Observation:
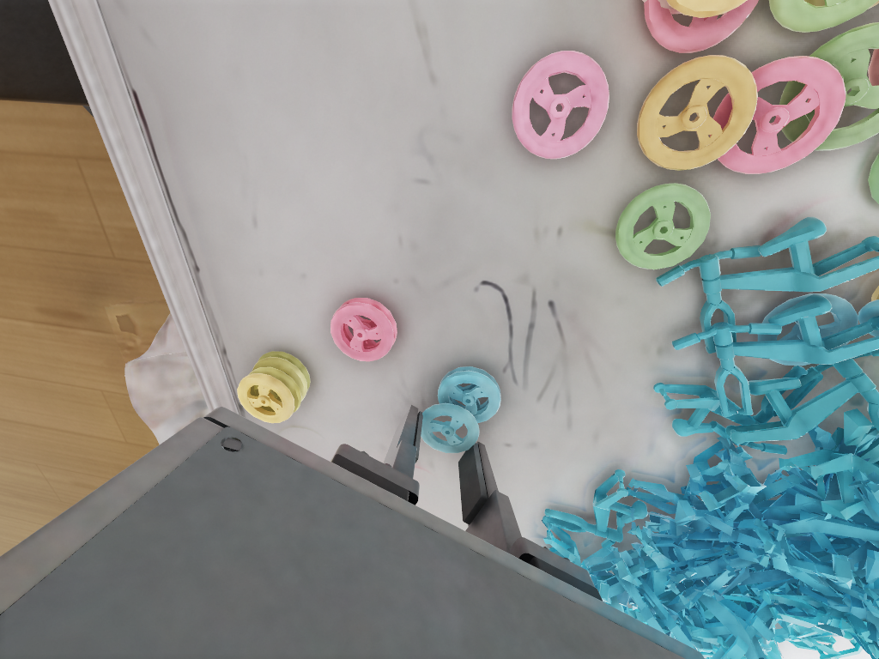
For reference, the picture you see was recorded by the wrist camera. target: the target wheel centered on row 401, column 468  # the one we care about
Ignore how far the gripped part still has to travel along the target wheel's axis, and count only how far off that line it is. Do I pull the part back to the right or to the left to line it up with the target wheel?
right
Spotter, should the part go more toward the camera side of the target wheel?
Yes
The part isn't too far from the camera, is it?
Yes, it is.
